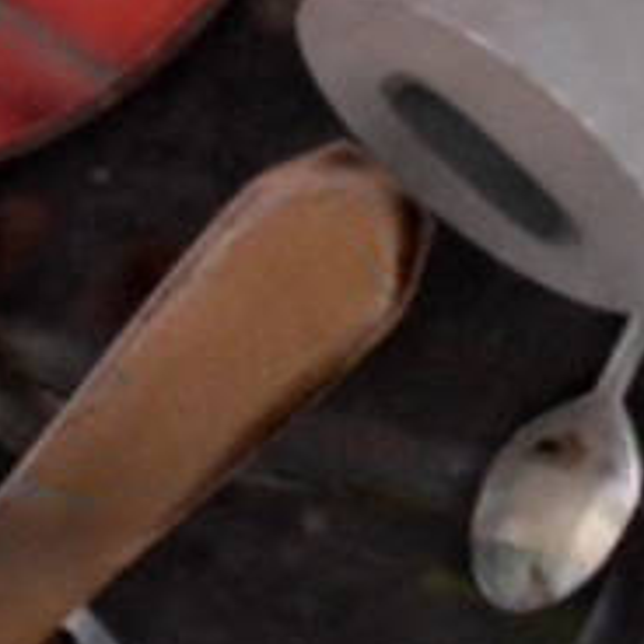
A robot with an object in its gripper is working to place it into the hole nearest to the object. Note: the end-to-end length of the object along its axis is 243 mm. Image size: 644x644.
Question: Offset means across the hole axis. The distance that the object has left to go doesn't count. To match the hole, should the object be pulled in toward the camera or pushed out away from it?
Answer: Pulled in
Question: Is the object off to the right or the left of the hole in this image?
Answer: The left
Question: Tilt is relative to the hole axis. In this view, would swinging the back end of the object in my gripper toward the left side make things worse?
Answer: Yes
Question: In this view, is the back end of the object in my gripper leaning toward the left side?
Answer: Yes
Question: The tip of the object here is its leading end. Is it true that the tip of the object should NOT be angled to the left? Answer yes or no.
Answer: no
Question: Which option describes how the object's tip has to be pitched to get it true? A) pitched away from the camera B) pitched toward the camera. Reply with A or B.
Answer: A
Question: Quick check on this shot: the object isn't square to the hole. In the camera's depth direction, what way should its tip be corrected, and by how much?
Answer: Away from the camera, 14°
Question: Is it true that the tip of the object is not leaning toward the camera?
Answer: No
